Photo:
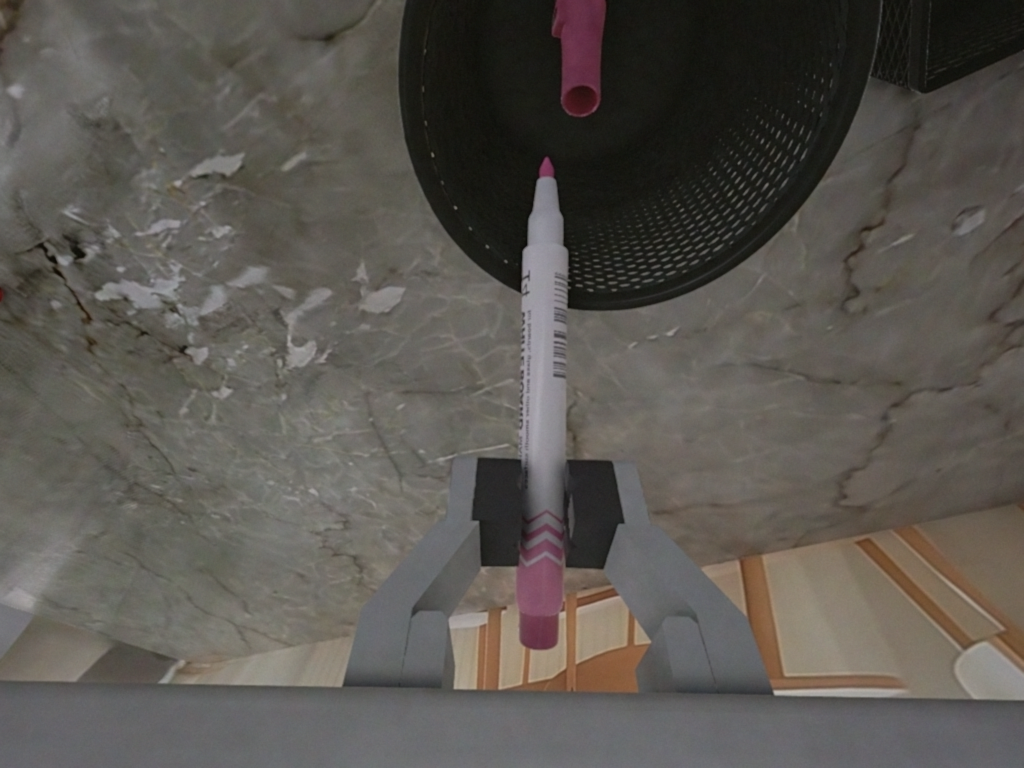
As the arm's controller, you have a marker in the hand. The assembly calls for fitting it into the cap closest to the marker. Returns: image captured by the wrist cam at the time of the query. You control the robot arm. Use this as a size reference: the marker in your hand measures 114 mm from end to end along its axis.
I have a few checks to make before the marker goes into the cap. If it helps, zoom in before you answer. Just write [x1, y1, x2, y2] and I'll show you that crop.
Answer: [340, 0, 720, 380]
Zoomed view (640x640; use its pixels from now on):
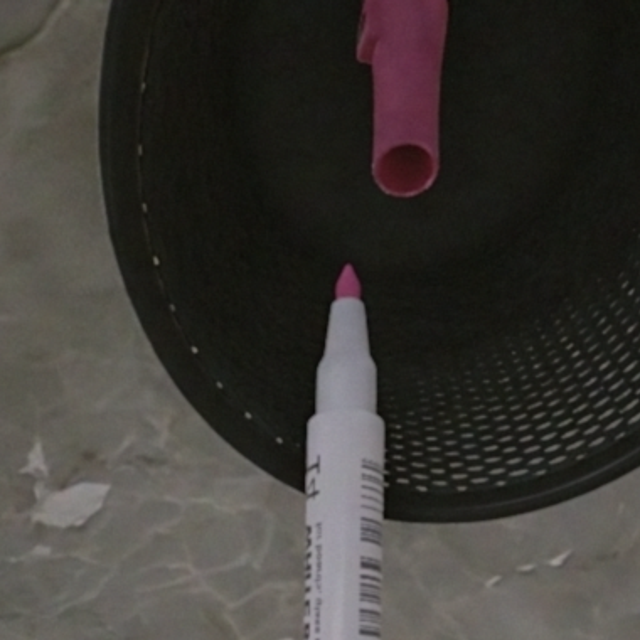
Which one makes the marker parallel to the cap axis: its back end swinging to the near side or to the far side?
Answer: Near side
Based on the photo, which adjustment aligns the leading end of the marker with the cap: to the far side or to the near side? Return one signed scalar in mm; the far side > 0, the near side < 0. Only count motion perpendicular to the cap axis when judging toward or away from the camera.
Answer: 7.9
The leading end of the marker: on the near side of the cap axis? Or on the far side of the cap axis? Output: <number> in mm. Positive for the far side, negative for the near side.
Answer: -7.9
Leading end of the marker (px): (348, 266)
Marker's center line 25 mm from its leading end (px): (345, 430)
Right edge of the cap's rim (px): (433, 168)
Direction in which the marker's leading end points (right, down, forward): [0.02, -0.99, 0.11]
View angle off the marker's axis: 58 degrees
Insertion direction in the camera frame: [0.06, -0.95, 0.30]
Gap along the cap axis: 27.6 mm
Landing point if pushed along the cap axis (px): (354, 126)
